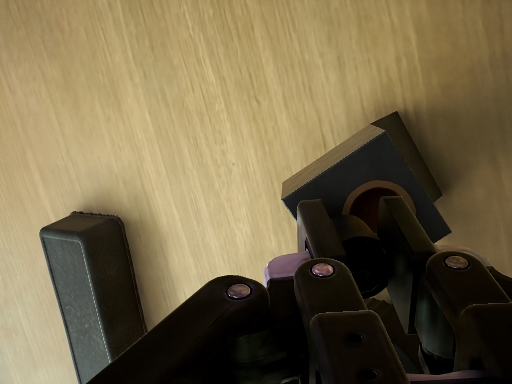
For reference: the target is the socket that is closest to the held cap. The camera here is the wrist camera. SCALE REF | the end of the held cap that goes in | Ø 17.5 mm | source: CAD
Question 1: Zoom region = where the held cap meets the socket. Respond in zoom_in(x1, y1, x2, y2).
zoom_in(240, 110, 450, 320)
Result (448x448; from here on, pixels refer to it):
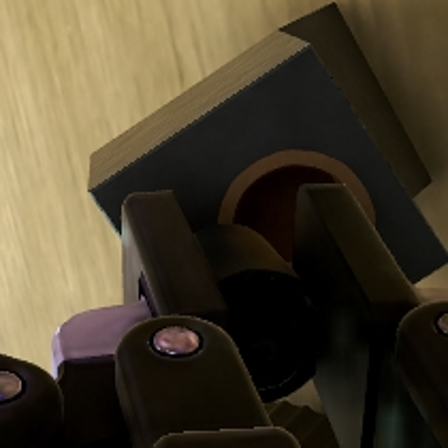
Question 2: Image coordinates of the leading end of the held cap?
(223,274)
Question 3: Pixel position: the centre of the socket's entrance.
(296,227)
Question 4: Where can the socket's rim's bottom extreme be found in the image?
(293,288)
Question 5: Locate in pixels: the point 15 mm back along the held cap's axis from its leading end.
(244,314)
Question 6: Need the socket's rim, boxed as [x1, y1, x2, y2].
[232, 164, 360, 288]
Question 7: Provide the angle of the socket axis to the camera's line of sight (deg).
15
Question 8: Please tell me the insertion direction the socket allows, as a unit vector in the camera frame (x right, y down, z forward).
[0.06, -0.17, 0.98]
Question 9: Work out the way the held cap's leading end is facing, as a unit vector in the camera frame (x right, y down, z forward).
[-0.04, -0.28, 0.96]
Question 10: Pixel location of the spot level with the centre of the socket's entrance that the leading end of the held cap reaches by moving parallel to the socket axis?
(221,268)
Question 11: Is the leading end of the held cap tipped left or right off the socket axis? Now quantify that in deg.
6 degrees left
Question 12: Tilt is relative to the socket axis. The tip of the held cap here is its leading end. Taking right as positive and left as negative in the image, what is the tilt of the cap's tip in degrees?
-6°
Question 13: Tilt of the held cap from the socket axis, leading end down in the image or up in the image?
up
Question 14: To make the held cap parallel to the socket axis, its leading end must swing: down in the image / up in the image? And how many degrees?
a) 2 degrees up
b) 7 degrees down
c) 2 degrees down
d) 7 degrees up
b
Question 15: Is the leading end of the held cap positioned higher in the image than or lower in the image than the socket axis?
lower
